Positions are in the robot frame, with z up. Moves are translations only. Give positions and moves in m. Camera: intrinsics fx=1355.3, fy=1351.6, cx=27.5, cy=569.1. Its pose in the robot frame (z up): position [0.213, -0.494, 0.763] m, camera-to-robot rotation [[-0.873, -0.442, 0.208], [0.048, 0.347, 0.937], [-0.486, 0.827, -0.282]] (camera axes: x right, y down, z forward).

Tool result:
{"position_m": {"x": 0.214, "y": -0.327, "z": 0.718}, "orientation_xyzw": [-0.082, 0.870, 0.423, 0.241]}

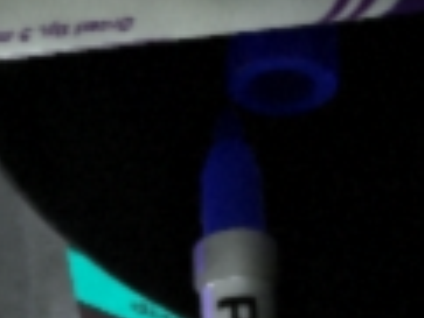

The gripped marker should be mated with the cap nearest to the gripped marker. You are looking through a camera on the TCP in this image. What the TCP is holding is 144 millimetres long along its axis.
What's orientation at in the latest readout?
[-0.082, 0.870, 0.423, 0.241]

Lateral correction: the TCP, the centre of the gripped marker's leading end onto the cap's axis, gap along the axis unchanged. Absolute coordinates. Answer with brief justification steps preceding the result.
Now at {"x": 0.214, "y": -0.327, "z": 0.718}
Move by {"x": -0.007, "y": 0.000, "z": -0.003}
x: 0.214 - 0.007 = 0.207
y: -0.327 + 0.000 = -0.327
z: 0.718 - 0.003 = 0.715
=> {"x": 0.207, "y": -0.327, "z": 0.715}
